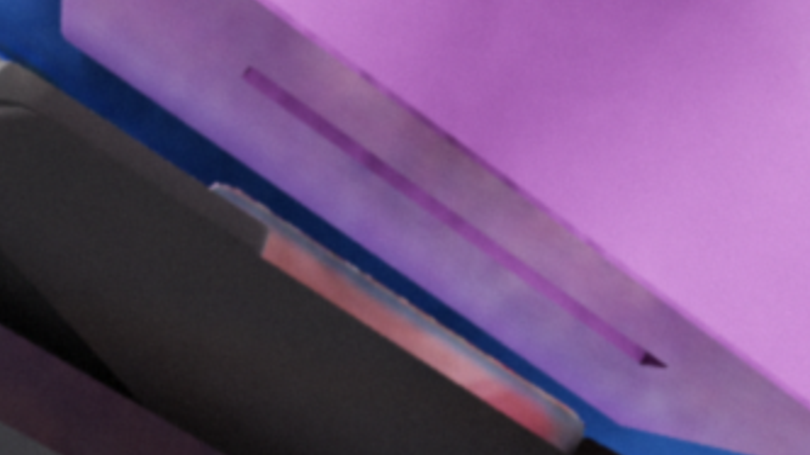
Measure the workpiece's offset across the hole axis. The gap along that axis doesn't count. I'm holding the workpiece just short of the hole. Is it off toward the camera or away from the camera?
It's off away from the camera.

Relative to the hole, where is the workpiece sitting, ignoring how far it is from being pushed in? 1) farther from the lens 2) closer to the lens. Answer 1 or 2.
1
